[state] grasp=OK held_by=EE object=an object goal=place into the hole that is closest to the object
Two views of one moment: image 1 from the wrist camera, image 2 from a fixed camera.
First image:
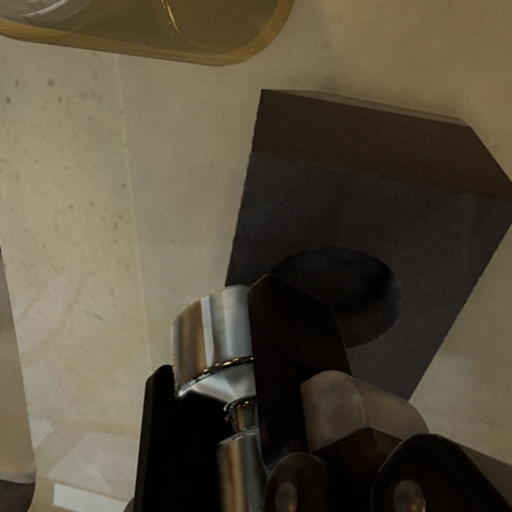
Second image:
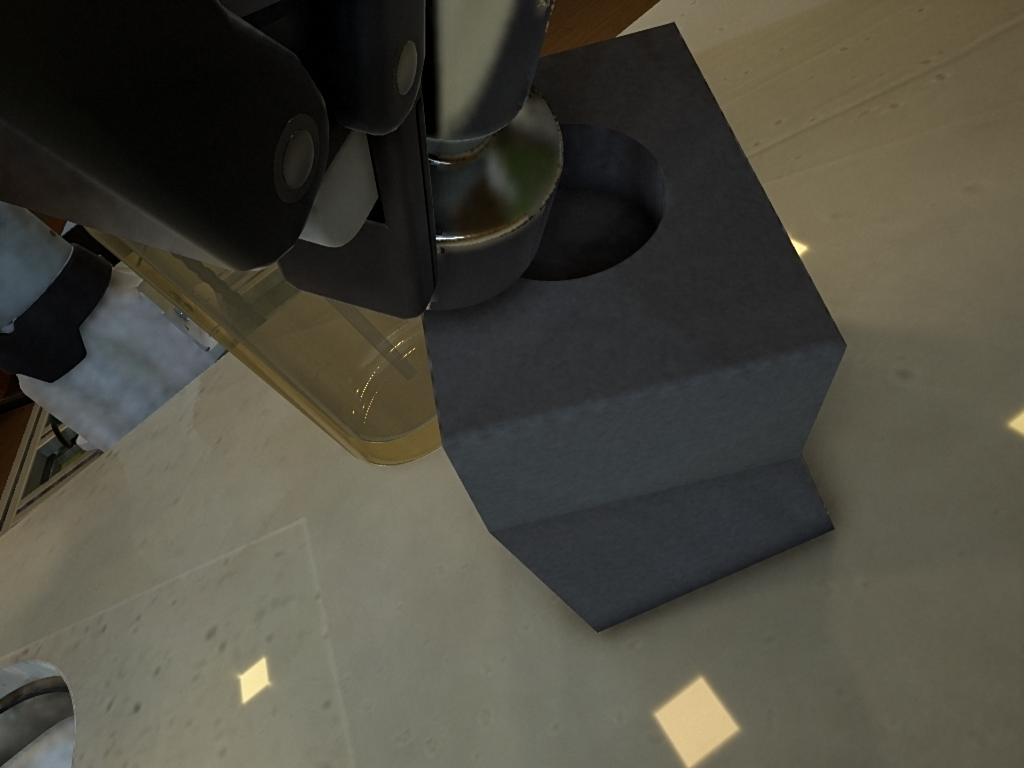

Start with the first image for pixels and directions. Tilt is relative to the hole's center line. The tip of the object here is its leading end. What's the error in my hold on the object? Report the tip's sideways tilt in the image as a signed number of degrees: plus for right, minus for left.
-13°
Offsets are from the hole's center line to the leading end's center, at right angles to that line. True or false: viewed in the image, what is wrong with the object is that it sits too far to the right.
False
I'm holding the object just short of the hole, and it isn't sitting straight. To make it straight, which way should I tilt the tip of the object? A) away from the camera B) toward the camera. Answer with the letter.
A
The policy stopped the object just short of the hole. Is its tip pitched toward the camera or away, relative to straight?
Its tip is pitched toward the camera.
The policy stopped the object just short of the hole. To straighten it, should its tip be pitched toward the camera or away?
Its tip should be pitched away from the camera.
